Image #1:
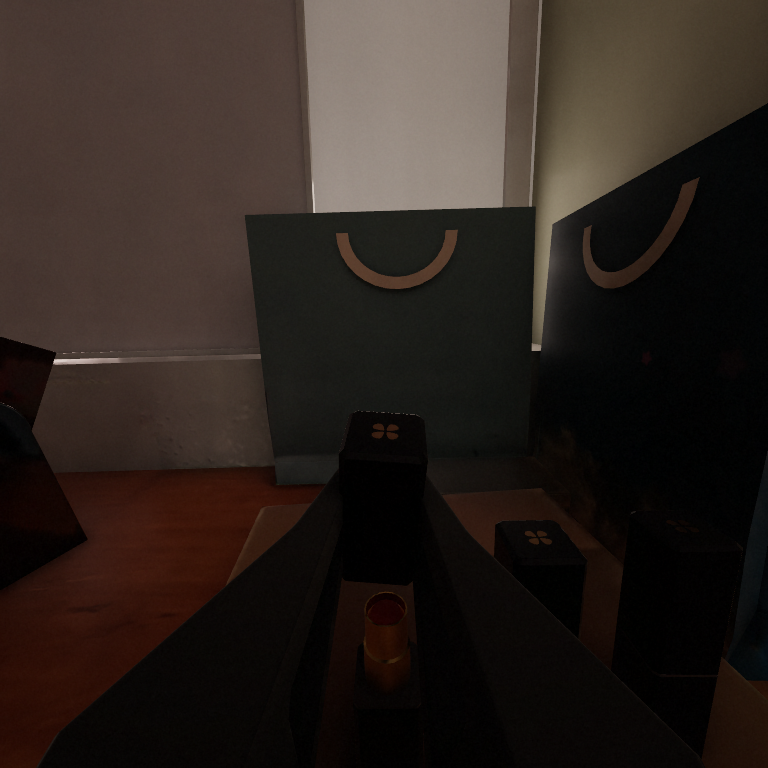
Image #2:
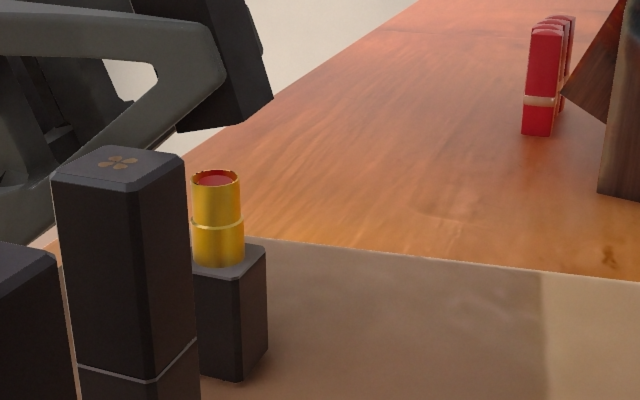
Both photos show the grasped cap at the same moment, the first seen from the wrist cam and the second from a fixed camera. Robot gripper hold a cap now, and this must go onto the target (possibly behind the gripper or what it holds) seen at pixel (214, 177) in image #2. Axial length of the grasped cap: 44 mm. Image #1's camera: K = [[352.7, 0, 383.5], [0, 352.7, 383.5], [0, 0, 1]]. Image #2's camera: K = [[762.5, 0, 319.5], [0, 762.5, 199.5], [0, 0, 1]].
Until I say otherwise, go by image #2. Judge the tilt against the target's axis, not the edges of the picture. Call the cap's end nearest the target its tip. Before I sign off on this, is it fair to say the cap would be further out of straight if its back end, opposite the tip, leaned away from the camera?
Yes

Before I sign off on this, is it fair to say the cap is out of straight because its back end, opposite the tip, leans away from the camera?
Yes

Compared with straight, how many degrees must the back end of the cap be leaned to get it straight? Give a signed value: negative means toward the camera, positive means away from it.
-3°

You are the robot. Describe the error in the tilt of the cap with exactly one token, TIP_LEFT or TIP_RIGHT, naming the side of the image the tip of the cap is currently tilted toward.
TIP_RIGHT

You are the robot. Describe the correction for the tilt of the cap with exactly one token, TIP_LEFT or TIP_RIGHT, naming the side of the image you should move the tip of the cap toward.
TIP_LEFT

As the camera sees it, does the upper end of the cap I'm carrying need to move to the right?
Yes

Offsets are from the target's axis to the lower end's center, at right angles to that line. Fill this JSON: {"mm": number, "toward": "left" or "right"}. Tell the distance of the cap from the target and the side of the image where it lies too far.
{"mm": 3.7, "toward": "right"}
